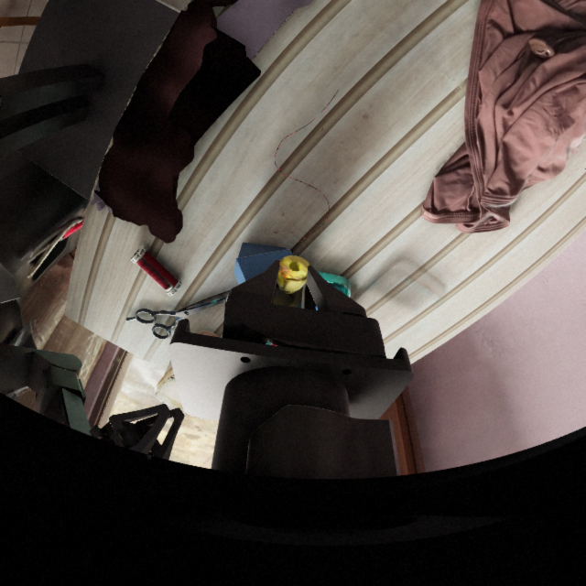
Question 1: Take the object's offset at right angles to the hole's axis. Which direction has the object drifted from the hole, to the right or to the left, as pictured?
It has drifted to the right.

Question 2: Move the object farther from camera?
No

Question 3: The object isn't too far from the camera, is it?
Yes, it is.
